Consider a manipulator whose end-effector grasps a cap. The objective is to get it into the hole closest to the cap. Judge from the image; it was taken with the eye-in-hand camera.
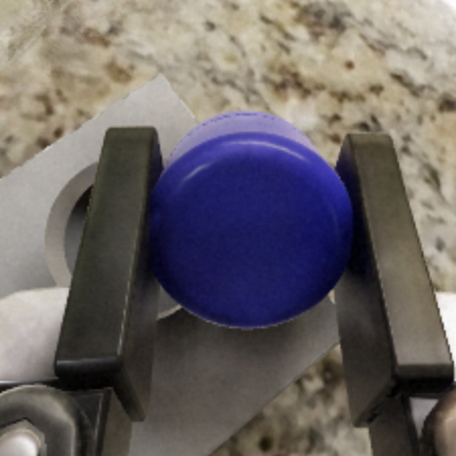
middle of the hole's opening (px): [133, 236]
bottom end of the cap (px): [244, 192]
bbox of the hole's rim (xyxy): [44, 153, 218, 323]
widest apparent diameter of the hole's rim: 175 px
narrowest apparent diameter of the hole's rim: 169 px
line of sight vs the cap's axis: 19.2°
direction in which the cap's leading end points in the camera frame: [-0.04, -0.32, 0.95]
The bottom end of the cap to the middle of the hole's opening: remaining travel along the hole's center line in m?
Hard to tell when looking along the axis: roughly 0.0010 to 0.0120 m. A look from the side would help.
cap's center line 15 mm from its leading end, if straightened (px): [255, 177]
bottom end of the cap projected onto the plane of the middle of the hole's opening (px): [240, 198]
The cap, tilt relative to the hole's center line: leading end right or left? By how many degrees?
3.1° right
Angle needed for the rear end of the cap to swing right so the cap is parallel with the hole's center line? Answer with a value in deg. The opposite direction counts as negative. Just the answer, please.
3.1
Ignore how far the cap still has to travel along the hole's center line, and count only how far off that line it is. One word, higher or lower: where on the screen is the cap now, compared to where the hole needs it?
higher
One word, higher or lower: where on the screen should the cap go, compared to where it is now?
lower
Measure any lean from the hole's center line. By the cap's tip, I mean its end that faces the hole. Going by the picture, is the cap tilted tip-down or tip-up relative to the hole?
tip-up
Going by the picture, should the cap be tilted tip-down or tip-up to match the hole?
tip-down
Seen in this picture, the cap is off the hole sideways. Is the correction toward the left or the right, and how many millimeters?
Toward the left, 20.6 mm
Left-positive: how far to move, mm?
20.6 mm
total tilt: 27.8°
